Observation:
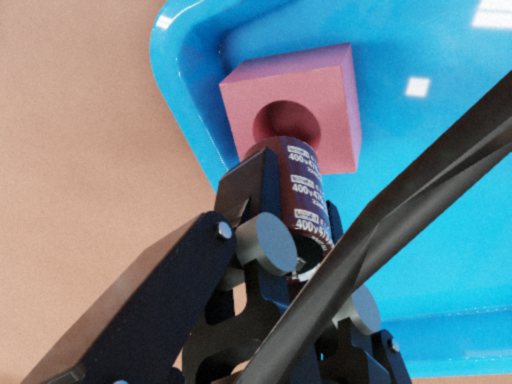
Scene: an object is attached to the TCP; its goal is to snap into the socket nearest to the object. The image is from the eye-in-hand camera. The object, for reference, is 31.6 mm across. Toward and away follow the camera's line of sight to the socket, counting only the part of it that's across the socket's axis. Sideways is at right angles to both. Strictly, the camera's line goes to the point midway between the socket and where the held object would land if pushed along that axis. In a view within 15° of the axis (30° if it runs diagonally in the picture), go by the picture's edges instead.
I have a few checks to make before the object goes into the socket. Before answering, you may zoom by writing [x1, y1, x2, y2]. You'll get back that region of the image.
[180, 60, 360, 240]
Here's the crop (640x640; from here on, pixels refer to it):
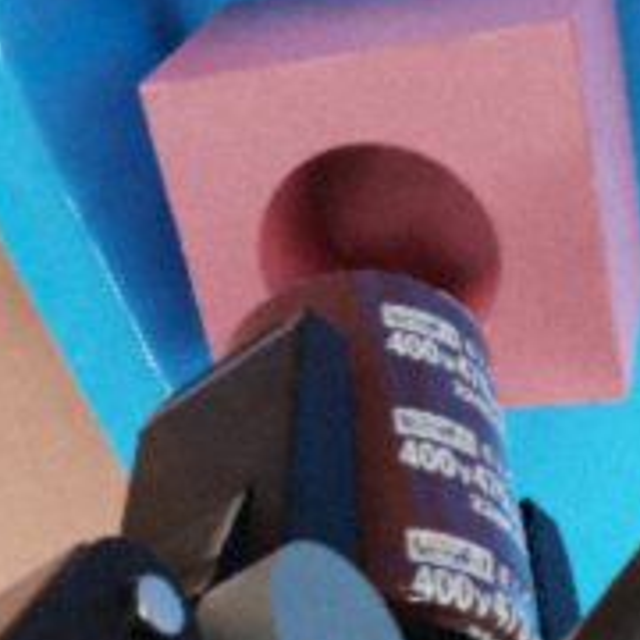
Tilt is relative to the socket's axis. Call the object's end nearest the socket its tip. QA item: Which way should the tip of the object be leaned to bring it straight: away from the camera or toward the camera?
The tip should be leaned 6° away from the camera.
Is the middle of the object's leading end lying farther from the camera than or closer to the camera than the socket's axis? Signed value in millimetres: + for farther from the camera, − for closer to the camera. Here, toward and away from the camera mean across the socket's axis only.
-1.8
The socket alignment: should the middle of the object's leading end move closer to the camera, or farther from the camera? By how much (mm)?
1.8 mm farther
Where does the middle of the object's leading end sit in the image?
(353, 376)
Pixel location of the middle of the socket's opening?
(377, 261)
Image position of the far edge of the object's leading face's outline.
(302, 468)
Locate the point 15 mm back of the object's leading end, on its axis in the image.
(361, 468)
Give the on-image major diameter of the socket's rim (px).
248
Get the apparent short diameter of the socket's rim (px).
221
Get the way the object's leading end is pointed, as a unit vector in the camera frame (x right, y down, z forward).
[-0.02, -0.70, 0.71]
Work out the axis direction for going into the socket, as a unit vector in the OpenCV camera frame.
[0.27, -0.52, 0.81]
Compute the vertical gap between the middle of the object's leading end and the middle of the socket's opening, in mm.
31.6
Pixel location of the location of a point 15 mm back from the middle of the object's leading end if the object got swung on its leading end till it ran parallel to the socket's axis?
(322, 442)
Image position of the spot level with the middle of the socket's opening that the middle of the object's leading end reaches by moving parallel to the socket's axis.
(407, 262)
